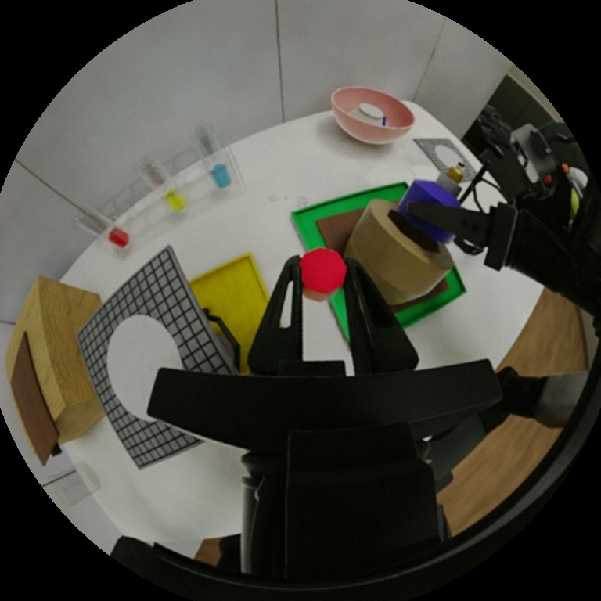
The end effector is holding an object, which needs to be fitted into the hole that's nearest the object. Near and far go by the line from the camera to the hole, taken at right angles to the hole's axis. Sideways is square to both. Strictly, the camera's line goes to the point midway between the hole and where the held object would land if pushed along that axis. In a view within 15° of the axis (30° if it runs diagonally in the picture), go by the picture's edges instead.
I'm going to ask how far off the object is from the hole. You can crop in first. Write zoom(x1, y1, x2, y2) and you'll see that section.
zoom(340, 120, 500, 280)
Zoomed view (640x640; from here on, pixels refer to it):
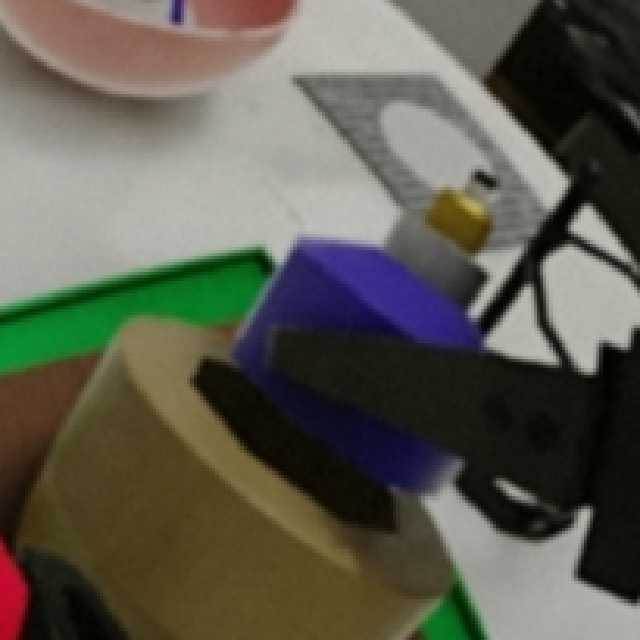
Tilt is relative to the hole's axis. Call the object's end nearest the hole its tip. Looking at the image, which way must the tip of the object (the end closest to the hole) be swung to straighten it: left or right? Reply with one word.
left
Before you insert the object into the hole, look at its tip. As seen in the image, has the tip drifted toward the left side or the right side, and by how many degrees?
The right side, 1.9 degrees
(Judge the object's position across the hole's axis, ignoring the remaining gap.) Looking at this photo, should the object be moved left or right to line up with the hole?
It should be moved left.
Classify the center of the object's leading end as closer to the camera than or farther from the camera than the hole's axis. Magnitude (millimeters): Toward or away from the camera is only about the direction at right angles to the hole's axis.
Hard to tell from this view: probably between 3.0 mm farther and 16.0 mm farther. A closer look or another angle would help.
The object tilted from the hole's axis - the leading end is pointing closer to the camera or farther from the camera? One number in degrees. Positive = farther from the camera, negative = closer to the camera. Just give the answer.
-0.2
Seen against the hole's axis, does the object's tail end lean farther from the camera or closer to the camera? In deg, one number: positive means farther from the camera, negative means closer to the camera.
0.2
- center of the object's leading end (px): x=336, y=412
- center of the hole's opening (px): x=300, y=440
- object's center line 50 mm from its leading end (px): x=436, y=259
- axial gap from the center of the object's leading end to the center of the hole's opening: 10.6 mm
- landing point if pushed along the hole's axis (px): x=314, y=442
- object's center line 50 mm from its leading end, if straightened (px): x=441, y=263
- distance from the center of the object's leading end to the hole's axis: 7.9 mm
